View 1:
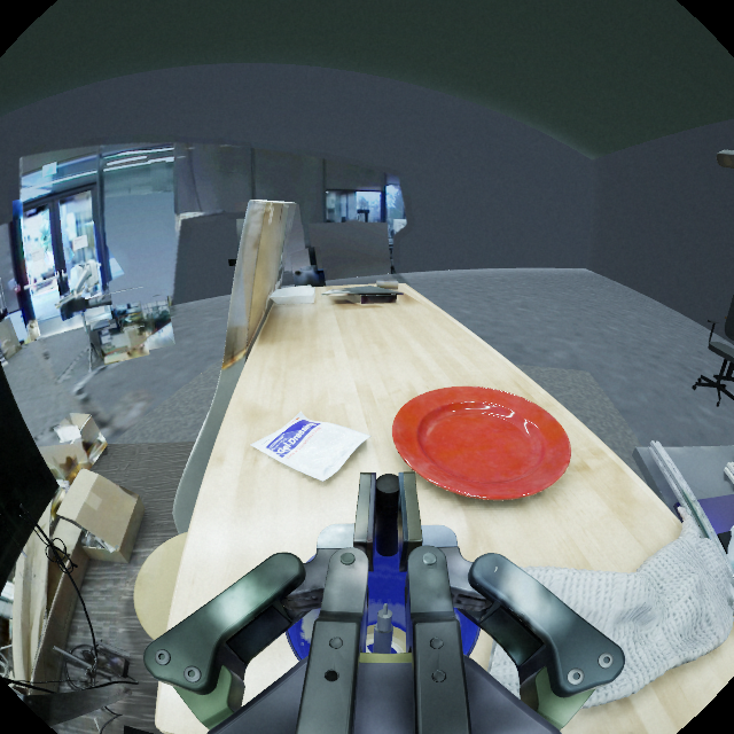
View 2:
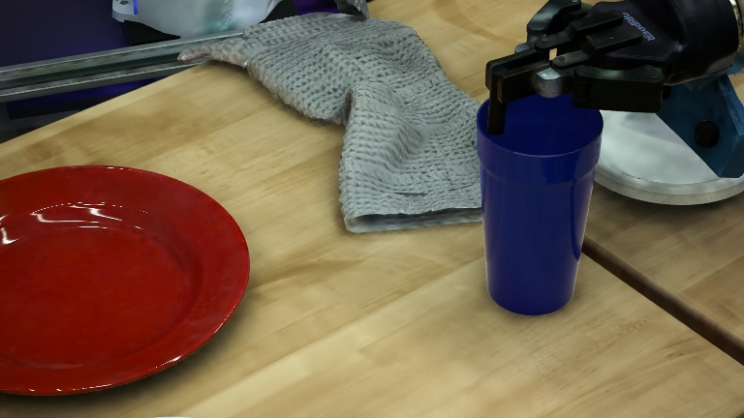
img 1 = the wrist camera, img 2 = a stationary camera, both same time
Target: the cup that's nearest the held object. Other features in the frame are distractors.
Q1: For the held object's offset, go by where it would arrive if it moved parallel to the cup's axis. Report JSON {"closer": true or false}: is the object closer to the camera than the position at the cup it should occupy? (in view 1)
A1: {"closer": false}
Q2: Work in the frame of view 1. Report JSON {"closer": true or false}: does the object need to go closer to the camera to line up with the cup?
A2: {"closer": true}
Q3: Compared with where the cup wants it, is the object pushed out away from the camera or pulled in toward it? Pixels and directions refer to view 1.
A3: Pushed out
